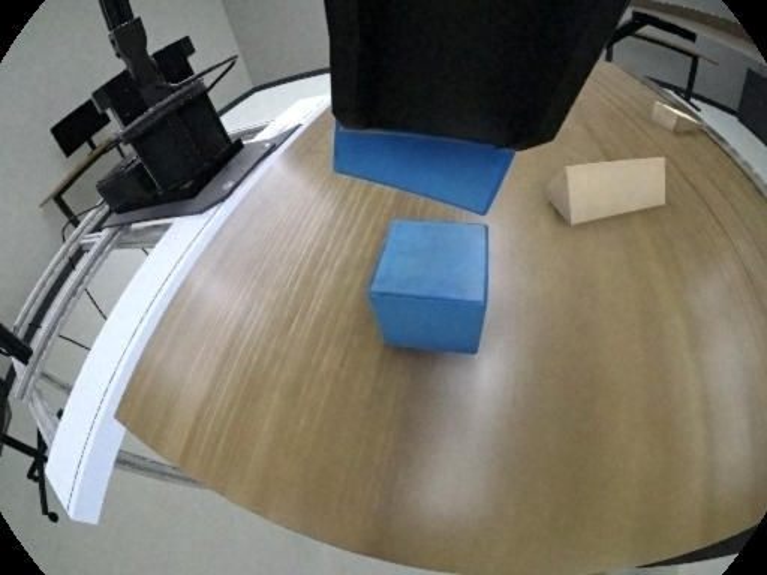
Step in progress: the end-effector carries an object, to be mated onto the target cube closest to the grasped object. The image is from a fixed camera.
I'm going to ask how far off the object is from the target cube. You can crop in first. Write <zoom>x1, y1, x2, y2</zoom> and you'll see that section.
<zoom>260, 30, 590, 360</zoom>
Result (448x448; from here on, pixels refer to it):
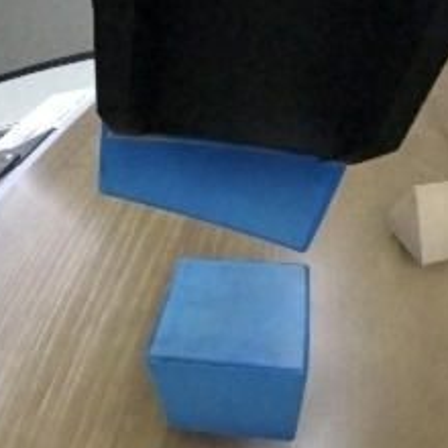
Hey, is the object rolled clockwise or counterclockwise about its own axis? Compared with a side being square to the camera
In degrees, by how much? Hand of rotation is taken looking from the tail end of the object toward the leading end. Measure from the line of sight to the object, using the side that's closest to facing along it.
clockwise, 2°
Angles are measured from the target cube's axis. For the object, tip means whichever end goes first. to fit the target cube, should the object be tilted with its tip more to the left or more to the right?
right
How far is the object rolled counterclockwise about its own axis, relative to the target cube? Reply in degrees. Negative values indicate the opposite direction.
-1
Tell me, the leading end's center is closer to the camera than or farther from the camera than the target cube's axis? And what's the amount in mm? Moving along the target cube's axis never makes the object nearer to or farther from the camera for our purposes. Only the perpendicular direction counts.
closer, 1.5 mm
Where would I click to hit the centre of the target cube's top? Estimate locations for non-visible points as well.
[233, 305]
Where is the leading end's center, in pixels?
[217, 172]
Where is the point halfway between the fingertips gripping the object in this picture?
[229, 101]
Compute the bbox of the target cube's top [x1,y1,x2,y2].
[141, 255, 310, 374]
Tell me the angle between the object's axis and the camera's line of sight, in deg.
63°
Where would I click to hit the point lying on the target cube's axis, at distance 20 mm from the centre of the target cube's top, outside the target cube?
[225, 223]
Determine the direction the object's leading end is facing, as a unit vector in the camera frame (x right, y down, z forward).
[-0.15, 0.59, 0.79]
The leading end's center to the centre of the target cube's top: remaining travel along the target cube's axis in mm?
30.6 mm
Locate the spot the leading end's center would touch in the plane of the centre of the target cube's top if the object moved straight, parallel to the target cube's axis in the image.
[232, 311]
